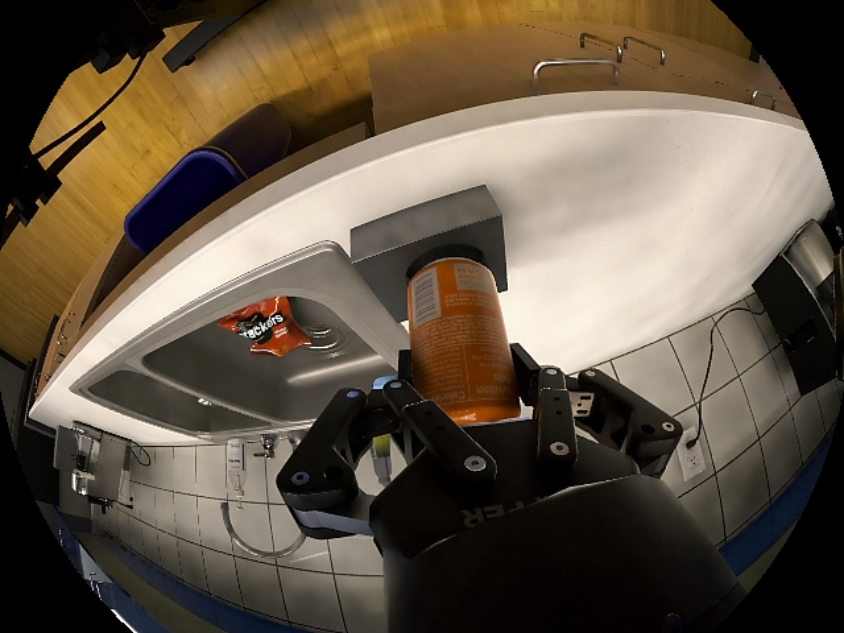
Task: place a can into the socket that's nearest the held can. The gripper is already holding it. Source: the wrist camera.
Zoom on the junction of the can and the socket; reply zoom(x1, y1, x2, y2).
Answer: zoom(320, 150, 640, 470)
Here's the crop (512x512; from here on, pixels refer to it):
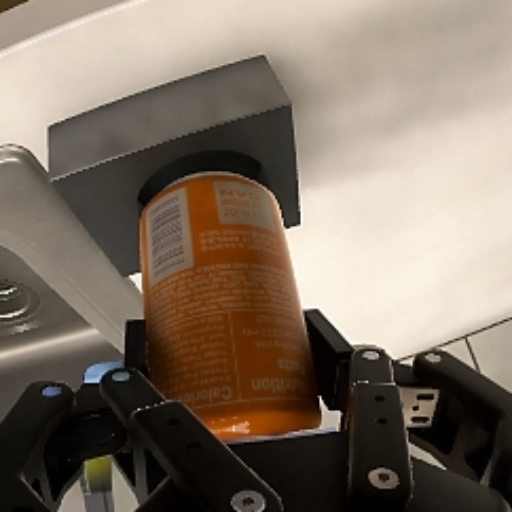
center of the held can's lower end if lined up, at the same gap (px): (207, 209)

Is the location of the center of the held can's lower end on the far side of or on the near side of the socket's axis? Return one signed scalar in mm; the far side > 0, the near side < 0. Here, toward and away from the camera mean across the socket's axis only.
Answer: -0.3
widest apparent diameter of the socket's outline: 137 px
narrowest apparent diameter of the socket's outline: 85 px
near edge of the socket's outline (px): (190, 154)
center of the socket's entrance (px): (204, 199)
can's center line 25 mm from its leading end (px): (215, 259)
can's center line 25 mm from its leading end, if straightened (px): (222, 257)
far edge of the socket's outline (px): (214, 235)
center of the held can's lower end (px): (208, 208)
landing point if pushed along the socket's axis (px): (205, 198)
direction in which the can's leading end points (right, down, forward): [-0.06, -0.86, 0.51]

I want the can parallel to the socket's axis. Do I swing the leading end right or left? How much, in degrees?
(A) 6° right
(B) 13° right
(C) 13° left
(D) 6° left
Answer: D

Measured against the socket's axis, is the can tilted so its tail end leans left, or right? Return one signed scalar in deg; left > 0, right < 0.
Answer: 6
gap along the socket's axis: 5.4 mm
